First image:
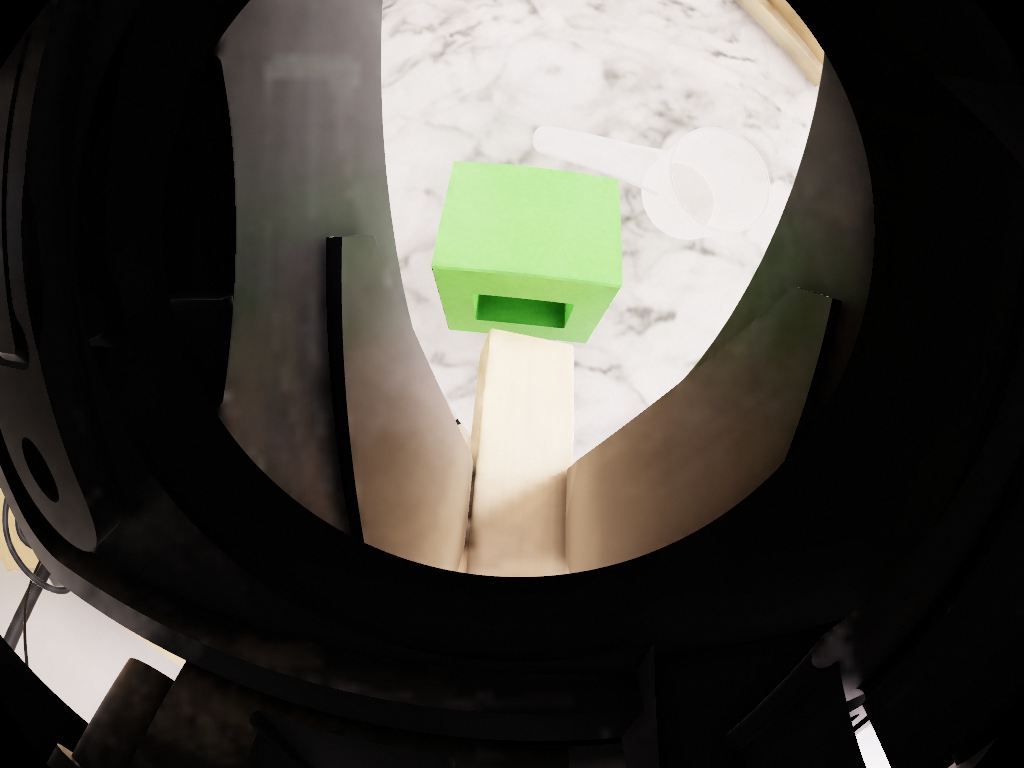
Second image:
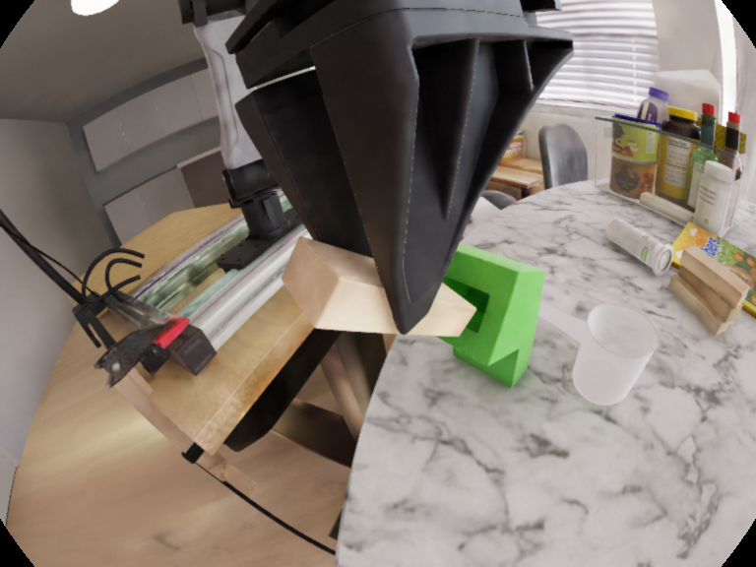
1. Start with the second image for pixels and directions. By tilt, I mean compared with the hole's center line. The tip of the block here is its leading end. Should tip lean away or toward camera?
toward
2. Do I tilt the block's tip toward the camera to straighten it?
Yes.
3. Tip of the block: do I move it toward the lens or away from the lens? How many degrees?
Toward the lens, 7°
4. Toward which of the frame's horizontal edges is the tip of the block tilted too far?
Toward the bottom edge
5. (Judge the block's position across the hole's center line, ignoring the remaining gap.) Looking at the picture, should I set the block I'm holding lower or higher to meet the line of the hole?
higher
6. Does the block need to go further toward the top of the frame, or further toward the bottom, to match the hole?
Further toward the top
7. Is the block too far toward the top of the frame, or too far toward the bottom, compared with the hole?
Too far toward the bottom
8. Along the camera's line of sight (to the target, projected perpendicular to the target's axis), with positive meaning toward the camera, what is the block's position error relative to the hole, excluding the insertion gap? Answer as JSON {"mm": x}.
{"mm": 1.9}
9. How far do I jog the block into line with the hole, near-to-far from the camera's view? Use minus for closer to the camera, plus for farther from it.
+1.9 mm
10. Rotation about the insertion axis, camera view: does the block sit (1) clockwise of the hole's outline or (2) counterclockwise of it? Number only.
1
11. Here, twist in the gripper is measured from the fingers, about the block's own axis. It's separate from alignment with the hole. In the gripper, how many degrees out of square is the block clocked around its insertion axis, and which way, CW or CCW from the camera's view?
12° CW
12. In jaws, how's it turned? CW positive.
+12°
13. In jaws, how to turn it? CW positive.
-12°
